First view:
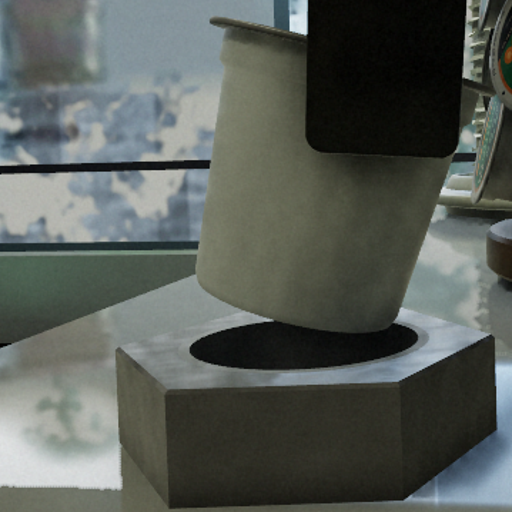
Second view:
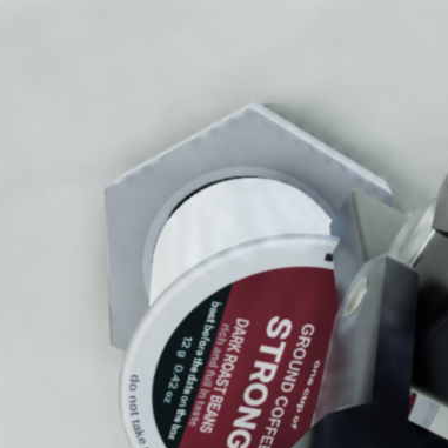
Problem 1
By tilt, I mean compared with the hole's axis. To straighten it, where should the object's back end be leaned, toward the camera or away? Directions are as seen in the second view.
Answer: It should be leaned toward the camera.
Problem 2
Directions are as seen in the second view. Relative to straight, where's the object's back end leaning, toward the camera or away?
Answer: It's leaning away from the camera.
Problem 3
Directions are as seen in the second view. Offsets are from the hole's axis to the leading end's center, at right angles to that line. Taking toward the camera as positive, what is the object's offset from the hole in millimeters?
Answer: 3.6 mm
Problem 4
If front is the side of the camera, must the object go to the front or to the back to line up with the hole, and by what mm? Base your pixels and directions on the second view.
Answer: To the back, 3.6 mm.
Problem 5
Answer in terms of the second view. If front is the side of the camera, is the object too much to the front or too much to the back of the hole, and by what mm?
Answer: Too much to the front, 3.6 mm.
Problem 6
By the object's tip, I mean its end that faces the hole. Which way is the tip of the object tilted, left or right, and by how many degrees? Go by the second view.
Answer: Left, 14 degrees
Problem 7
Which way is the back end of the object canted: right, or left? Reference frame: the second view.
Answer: It's canted right.
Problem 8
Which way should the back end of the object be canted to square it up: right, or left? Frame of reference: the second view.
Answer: It should be canted left.
